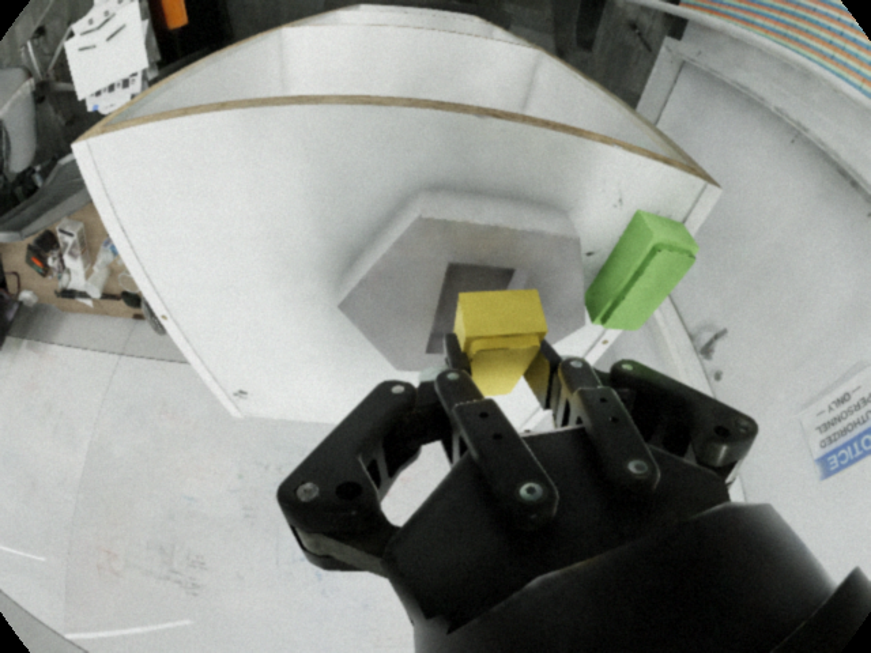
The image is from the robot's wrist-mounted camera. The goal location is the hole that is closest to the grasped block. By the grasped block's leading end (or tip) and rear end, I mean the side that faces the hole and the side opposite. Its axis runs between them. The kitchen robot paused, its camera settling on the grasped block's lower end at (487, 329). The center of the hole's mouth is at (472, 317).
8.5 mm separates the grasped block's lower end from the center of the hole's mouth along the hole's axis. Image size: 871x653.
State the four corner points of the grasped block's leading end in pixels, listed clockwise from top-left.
(459, 292), (537, 288), (506, 354), (449, 359)
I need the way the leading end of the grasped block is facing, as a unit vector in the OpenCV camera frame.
[-0.09, -0.88, 0.48]
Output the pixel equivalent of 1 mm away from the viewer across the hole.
1.3
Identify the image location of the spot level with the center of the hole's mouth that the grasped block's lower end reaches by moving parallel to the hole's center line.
(485, 315)
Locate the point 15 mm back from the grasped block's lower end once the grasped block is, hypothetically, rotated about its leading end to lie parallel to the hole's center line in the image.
(491, 356)
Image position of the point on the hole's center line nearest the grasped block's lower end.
(473, 331)
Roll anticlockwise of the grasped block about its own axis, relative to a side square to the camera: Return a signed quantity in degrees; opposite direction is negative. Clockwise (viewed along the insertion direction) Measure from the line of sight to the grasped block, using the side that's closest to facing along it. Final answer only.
-13.2
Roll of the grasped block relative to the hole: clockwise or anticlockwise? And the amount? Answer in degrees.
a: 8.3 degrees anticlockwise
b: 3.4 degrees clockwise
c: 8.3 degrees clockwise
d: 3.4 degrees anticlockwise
a
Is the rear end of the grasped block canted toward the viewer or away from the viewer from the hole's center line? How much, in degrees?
away, 8.8 degrees
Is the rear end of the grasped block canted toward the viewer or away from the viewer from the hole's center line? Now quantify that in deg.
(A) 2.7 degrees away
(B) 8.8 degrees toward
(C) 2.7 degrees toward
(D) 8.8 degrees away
D
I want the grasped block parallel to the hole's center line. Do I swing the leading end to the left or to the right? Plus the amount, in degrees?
right, 1.3 degrees
